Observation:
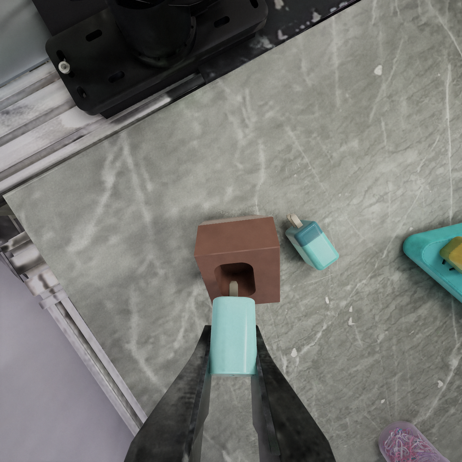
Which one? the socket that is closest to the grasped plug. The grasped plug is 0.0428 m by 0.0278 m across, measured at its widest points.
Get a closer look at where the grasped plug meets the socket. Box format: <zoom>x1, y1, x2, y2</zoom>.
<zoom>140, 180, 360, 400</zoom>
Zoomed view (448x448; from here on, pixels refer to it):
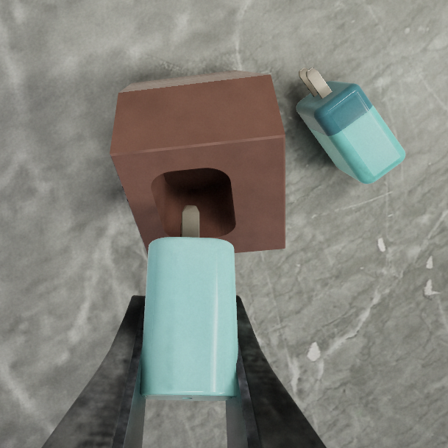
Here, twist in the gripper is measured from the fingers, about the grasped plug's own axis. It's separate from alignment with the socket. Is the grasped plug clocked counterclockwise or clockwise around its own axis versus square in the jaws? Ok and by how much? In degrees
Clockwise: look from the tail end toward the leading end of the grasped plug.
clockwise, 2°
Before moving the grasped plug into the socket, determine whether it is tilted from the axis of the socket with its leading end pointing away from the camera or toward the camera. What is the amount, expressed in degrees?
toward, 14°
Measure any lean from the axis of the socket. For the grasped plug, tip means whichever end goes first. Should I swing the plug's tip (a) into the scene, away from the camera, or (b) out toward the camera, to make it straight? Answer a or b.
a
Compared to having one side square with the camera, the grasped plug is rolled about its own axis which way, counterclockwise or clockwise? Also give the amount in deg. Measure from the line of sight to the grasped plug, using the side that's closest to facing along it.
clockwise, 3°
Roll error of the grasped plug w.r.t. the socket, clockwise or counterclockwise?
clockwise
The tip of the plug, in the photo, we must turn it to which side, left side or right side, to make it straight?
left
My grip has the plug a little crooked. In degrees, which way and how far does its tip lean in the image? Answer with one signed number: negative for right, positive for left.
-2°
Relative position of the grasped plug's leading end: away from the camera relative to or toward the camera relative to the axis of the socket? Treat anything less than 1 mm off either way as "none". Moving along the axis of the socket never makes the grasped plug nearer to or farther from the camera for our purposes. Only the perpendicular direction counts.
toward
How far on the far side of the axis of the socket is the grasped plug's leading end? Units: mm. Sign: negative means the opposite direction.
-2.6
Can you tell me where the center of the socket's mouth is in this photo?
(195, 206)
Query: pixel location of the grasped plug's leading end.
(189, 212)
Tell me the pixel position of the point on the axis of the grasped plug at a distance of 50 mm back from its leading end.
(187, 367)
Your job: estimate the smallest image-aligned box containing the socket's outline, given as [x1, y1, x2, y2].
[150, 168, 235, 239]
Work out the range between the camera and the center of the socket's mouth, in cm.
18.1 cm
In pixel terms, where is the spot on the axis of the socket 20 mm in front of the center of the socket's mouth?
(197, 255)
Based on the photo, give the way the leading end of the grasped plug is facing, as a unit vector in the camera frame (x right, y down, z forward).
[0.02, -0.83, 0.56]
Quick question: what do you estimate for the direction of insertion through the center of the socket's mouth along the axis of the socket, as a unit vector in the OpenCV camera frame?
[-0.01, -0.67, 0.74]
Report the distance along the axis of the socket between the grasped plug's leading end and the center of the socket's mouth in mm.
4.1 mm
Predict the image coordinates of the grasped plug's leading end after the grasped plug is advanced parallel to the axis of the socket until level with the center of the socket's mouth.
(189, 203)
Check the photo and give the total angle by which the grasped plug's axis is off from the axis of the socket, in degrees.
14°
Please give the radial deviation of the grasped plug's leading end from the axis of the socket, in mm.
3.3 mm
